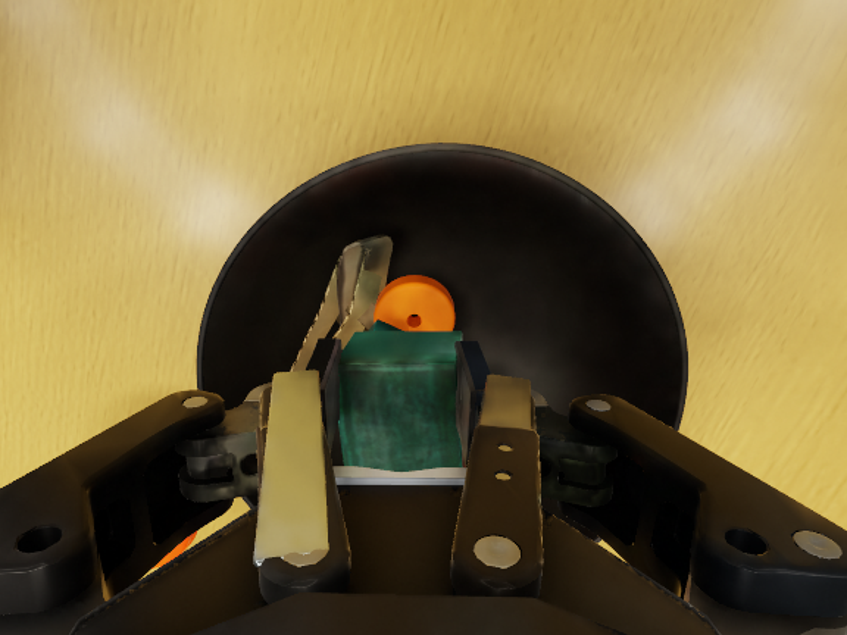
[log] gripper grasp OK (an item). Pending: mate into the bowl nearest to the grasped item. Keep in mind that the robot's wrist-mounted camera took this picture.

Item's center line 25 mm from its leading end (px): (403, 419)
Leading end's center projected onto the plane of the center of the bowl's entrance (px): (412, 377)
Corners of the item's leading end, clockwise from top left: (354, 331), (463, 327), (467, 434), (365, 435)
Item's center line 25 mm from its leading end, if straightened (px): (408, 421)
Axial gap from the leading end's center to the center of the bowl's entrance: 4.9 mm
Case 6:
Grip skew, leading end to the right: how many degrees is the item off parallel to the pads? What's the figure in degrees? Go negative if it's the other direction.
7
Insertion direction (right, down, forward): [0.05, -0.37, 0.93]
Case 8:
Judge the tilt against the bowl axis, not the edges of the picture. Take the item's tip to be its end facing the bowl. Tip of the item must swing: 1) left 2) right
1
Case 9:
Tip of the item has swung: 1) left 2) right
2
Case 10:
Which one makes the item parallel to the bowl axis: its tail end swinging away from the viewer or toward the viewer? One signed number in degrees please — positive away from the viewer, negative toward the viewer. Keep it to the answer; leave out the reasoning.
1
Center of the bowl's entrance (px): (436, 402)
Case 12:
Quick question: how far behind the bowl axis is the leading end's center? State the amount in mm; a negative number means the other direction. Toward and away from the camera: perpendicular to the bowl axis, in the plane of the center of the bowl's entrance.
-9.0
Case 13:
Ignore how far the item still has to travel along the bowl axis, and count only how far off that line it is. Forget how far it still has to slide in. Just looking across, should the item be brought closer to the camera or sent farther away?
farther away
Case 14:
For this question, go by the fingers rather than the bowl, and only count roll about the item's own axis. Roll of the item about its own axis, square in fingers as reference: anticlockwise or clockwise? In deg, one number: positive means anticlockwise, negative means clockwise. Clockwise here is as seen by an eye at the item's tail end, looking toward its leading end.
5
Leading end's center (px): (412, 383)
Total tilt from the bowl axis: 4°
